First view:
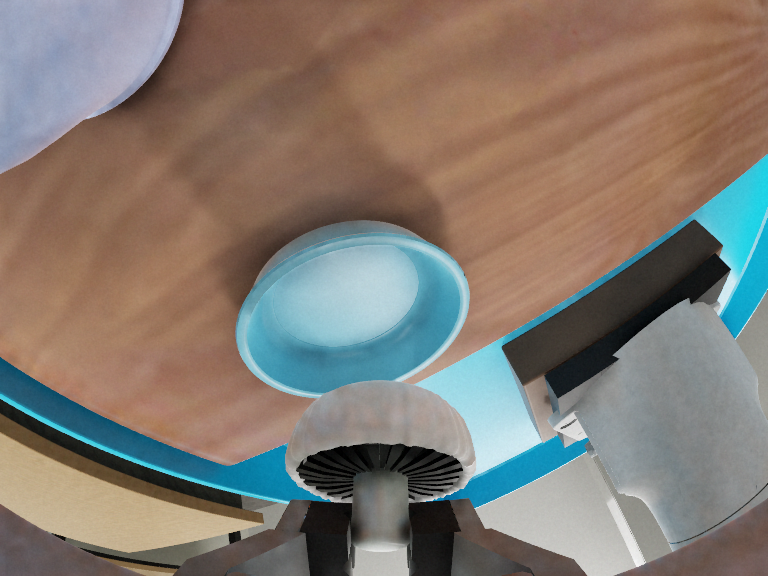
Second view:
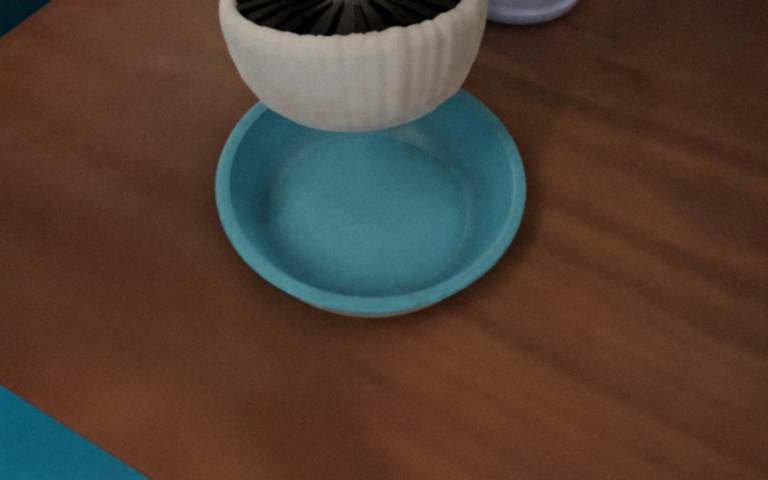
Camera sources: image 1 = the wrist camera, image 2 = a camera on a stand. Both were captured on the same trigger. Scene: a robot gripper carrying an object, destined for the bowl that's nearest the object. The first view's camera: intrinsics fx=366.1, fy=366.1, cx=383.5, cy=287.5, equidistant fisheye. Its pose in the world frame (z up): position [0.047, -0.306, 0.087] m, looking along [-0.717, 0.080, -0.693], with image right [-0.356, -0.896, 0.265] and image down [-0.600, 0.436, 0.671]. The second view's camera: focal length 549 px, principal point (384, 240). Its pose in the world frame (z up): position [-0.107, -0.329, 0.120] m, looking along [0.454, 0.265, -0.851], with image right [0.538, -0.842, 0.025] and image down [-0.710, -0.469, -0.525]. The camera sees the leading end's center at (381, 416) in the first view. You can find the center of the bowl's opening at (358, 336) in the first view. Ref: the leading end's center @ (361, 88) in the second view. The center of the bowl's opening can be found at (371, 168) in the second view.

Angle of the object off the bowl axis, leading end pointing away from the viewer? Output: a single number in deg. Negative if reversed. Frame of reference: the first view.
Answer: +8

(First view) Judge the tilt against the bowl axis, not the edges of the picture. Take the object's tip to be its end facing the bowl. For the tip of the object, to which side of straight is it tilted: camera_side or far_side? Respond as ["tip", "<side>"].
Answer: ["tip", "far_side"]

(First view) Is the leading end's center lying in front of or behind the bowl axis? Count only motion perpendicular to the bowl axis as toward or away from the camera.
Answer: Behind

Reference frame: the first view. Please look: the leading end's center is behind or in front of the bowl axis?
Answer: Behind

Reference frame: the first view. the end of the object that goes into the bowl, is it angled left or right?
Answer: right

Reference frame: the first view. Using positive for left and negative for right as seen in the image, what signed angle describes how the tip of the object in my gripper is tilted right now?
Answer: -15°
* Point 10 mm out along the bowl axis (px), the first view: (366, 362)
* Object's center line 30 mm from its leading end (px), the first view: (380, 524)
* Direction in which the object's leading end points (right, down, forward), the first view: [0.00, -0.62, 0.78]
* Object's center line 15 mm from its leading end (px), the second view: (354, 9)
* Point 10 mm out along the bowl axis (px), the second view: (372, 139)
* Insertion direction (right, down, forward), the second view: [-0.03, 0.52, 0.85]
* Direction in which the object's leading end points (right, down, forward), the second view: [0.05, 0.74, 0.68]
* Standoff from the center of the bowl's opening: 26.2 mm
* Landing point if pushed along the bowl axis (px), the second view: (362, 173)
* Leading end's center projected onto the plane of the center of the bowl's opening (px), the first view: (358, 341)

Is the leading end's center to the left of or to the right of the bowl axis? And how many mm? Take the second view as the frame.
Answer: Left, 2.2 mm
